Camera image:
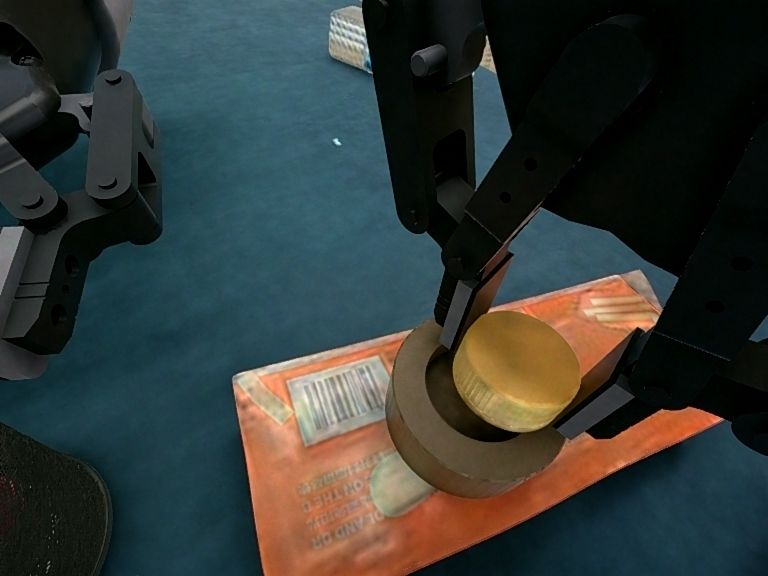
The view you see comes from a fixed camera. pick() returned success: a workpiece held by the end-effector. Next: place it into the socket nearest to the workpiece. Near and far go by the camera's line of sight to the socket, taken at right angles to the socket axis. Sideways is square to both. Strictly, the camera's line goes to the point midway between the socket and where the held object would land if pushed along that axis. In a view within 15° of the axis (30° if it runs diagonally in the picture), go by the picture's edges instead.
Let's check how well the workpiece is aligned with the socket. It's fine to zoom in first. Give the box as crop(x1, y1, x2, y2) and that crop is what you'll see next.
crop(390, 240, 700, 550)
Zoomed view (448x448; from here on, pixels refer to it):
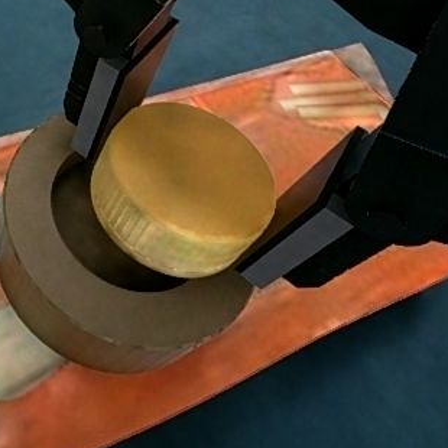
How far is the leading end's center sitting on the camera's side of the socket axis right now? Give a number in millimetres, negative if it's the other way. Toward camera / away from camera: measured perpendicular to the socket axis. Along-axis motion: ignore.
-6.1
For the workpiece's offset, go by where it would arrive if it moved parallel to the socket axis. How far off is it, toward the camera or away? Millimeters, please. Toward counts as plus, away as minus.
-6.1 mm
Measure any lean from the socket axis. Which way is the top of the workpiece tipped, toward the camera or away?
away
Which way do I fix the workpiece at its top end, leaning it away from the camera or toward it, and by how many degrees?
Toward the camera, 4°
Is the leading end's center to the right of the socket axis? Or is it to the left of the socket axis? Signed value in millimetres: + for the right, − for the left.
+5.9
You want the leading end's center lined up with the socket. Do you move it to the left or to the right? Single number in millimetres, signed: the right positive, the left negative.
-5.9
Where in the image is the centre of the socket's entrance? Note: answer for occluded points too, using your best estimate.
(131, 208)
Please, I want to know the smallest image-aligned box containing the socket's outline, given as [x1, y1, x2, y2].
[50, 138, 212, 292]
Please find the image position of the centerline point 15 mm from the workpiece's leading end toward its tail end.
(189, 168)
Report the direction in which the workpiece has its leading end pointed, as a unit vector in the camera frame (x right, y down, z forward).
[-0.12, 0.69, 0.72]
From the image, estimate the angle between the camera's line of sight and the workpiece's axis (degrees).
38°
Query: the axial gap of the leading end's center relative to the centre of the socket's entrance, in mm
3.2 mm
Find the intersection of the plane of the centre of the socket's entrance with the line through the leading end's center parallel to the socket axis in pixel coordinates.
(162, 206)
